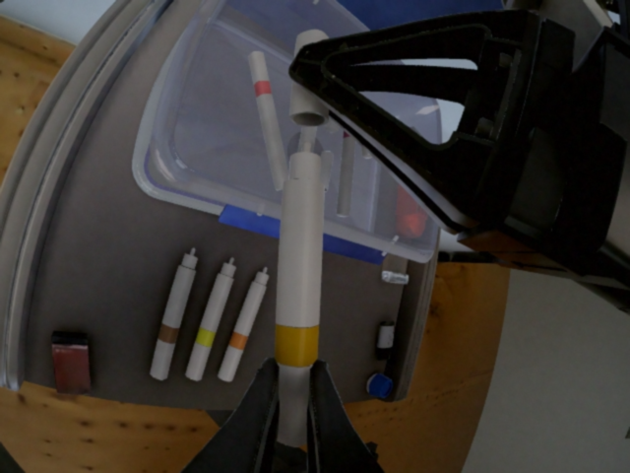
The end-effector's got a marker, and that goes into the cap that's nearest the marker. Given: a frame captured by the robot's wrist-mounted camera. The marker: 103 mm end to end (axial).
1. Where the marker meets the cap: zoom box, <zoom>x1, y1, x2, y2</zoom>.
<zoom>230, 100, 390, 260</zoom>
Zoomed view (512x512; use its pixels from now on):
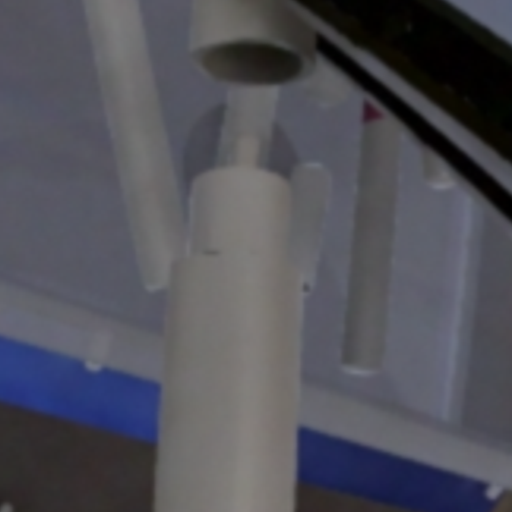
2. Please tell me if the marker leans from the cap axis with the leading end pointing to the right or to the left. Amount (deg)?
0°
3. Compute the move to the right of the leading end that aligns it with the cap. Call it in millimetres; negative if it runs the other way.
0.4
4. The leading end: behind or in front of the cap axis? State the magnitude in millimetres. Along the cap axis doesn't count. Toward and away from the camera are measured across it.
Behind, 0.3 mm
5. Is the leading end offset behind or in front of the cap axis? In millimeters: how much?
Behind, 0.3 mm
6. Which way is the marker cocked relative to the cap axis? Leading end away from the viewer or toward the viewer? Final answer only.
Away
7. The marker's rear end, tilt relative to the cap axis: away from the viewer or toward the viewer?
Toward
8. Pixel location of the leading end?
(244, 132)
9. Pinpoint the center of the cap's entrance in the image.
(252, 63)
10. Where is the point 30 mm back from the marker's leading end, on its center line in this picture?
(229, 410)
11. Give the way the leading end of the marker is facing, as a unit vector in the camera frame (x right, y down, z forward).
[0.04, -0.99, 0.12]
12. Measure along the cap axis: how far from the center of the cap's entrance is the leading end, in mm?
8.0 mm
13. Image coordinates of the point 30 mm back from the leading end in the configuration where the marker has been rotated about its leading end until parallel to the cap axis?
(230, 412)
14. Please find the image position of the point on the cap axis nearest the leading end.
(248, 131)
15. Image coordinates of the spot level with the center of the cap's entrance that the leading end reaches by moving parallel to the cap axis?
(248, 64)
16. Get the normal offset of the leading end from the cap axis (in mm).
0.5 mm
